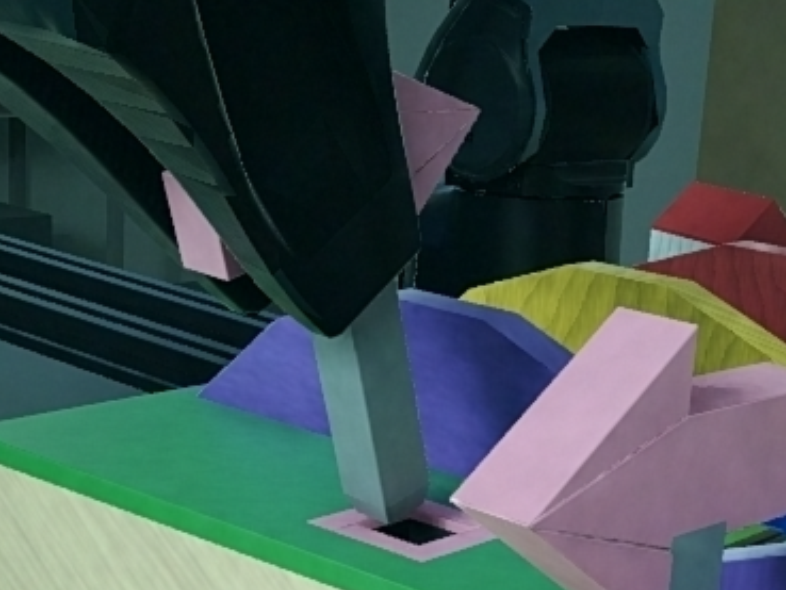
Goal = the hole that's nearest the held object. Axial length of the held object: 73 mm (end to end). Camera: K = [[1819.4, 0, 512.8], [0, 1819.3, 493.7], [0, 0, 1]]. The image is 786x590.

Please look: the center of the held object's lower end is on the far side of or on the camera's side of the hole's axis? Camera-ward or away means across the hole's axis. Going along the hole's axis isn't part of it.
Far side

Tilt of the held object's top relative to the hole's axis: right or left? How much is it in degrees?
Left, 12°

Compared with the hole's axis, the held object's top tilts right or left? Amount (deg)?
Left, 12°

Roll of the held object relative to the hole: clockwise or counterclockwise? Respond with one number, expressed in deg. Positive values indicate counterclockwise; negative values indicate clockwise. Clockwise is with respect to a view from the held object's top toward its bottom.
-5

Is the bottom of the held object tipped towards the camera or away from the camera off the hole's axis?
Away

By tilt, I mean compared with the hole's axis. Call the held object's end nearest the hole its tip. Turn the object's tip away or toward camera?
toward
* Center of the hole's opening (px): [414, 525]
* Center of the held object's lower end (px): [390, 508]
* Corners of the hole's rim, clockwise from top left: [357, 523], [410, 508], [470, 528], [418, 544]
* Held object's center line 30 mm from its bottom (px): [358, 337]
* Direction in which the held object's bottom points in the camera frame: [0.13, 0.85, 0.51]
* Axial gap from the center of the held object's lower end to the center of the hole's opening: 1.7 mm
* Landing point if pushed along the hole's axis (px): [390, 518]
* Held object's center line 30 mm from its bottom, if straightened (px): [402, 321]
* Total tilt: 18°
